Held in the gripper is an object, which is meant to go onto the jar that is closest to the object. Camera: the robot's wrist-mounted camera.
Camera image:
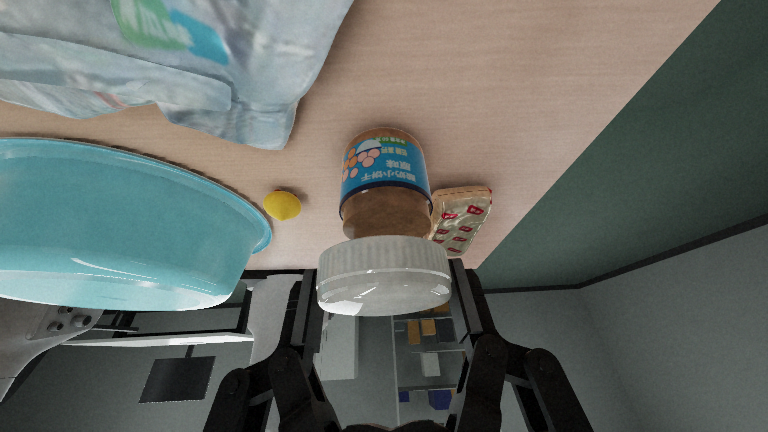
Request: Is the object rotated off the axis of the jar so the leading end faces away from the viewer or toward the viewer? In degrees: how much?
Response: Toward, 1°
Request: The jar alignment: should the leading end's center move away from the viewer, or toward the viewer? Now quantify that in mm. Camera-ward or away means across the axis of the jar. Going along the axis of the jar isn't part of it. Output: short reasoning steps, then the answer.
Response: Leading end at (382, 261), jar at (387, 229)
Gap along the axis ≈ 30.5 mm
Pushed straight on, it lands at (380, 214)
Its miss has a component of 15.8 px toward the viewer
Scale that way ≈ 0.72 px/mm
Offset = 15.8 / 0.72 = 21.9 mm
=> Away, 21.9 mm
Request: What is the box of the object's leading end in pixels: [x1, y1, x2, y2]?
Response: [318, 234, 446, 277]
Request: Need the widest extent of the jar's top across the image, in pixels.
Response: 89 px
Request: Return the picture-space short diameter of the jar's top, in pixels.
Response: 41 px
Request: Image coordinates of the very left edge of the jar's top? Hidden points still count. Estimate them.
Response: (342, 232)
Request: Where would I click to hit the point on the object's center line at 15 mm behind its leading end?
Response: (384, 288)
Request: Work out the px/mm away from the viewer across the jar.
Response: 0.6
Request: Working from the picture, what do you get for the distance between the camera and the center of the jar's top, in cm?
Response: 16.6 cm
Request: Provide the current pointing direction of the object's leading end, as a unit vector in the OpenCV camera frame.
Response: [-0.06, -0.87, 0.49]
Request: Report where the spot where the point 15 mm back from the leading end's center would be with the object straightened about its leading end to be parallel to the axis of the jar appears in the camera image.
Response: (384, 288)
